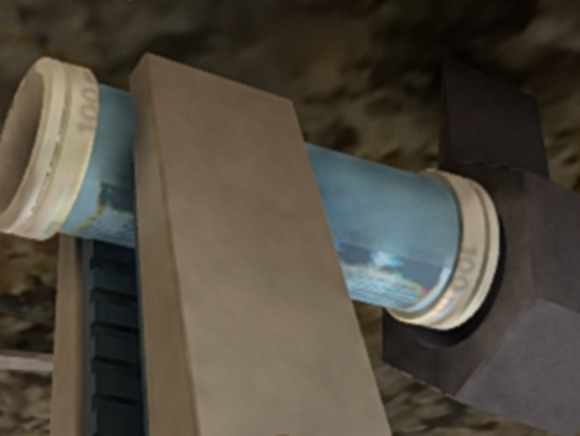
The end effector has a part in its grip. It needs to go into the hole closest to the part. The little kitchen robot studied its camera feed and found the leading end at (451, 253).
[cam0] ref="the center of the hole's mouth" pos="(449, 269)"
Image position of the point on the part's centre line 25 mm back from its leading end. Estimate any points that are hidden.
(290, 212)
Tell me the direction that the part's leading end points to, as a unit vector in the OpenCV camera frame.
[0.89, 0.29, 0.36]
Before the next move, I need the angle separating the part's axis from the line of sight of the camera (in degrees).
53.8
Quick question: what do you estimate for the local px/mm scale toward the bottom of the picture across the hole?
7.4
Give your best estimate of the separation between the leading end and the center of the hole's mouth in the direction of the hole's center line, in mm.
2.7
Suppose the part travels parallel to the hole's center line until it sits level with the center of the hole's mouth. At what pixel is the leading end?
(467, 259)
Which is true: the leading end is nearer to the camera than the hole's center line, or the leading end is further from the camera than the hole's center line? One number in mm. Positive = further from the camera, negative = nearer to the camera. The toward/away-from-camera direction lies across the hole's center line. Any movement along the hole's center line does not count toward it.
-2.9
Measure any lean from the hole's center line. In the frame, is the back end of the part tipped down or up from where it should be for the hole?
down
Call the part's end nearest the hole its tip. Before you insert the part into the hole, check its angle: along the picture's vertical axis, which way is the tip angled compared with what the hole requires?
Up
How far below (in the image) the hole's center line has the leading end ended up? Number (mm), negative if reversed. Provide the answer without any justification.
-2.1
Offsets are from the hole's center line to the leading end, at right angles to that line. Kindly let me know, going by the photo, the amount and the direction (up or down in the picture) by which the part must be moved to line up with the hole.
Down, 2.1 mm
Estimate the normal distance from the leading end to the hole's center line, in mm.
3.6
